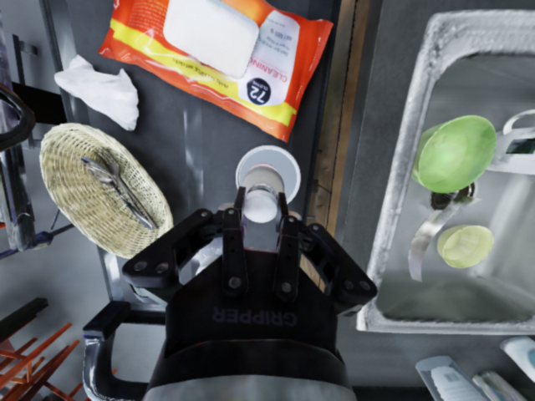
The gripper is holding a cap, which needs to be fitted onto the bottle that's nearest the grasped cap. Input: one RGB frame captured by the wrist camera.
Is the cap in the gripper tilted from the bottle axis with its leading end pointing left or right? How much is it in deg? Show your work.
Leading end at (260, 204)
10 mm back along its center line: (259, 211)
If it were straight, that would be at (260, 207)
The difference has a component of 0.0 px left
At about 1.06 px/mm, that's 0.0 / 1.06 = 0.0 mm
Its rear end leans asin(0.0 / 10) = 0° that way
=> 0 deg
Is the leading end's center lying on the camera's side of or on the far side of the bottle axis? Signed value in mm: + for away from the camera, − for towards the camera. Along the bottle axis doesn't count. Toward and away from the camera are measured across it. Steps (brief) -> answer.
Leading end at (260, 204), bottle at (261, 200)
Gap along the axis ≈ 14.3 mm
Pushed straight on, it lands at (260, 200)
Its miss has a component of 0.2 px towards the camera
Scale that way ≈ 0.89 px/mm
Offset = 0.2 / 0.89 = 0.2 mm
=> -0.2
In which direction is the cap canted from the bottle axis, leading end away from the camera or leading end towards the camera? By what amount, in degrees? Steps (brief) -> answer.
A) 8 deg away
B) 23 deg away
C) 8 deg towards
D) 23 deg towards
If it were straight, the cap would be seen about 18° from end-on
It's seen about 41° from end-on
Its rear end leans 41 - 18 = 23° away from the camera, so its leading end points towards the camera
=> D
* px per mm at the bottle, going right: 0.9
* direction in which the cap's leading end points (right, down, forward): [0.05, -0.64, 0.77]
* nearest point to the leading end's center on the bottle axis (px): (260, 204)
